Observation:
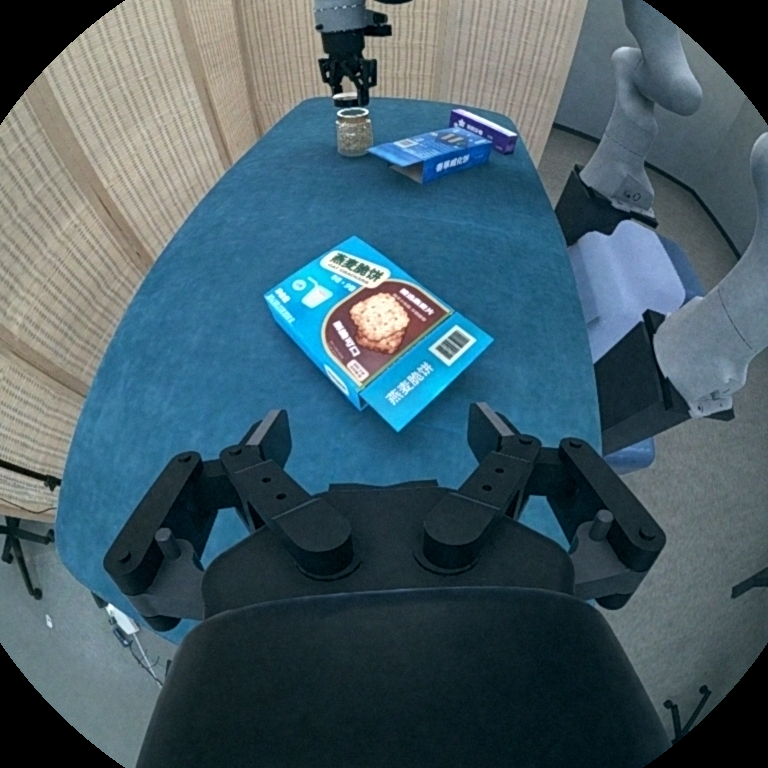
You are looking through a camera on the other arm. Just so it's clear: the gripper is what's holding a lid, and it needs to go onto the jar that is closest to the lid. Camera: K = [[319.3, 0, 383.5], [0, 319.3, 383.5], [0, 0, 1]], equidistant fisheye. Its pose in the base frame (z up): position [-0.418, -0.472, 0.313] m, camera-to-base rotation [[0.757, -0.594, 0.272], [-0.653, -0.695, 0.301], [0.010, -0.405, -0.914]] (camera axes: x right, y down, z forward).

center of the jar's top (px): [352, 112]
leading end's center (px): [349, 103]
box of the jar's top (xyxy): [337, 108, 367, 116]
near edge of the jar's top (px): [353, 116]
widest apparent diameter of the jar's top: 30 px
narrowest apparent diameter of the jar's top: 8 px
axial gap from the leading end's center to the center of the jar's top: 22 mm
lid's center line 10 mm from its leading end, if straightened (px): [349, 99]
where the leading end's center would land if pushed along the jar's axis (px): [350, 113]
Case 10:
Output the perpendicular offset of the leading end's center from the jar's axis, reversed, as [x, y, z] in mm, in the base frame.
[7.1, 1.6, 0.0]
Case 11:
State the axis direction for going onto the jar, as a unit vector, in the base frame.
[0.00, 0.00, -1.00]
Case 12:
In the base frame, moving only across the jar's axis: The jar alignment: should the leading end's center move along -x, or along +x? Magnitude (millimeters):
Unclear from this view: somewhere between 1 mm -x and 10 mm +x. A closer look or another angle would help.
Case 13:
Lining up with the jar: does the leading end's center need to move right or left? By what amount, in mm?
5 mm right
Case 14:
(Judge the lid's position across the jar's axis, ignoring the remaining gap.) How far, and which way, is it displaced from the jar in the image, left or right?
5 mm left
